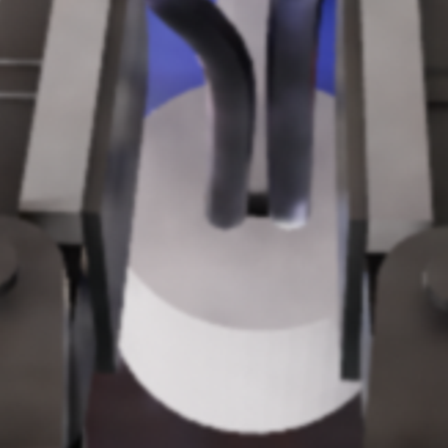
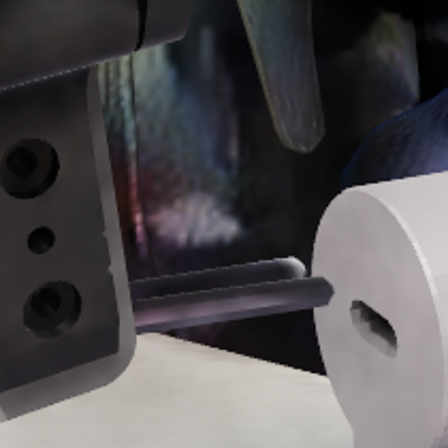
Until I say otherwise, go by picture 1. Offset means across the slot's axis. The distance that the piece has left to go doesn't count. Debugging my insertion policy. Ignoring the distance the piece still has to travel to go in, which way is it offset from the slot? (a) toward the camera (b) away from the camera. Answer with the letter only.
a

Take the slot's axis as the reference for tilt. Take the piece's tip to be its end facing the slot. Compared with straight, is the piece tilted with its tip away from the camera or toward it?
It's tilted with its tip away from the camera.

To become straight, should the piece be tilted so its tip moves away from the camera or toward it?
It should be tilted so its tip moves toward the camera.
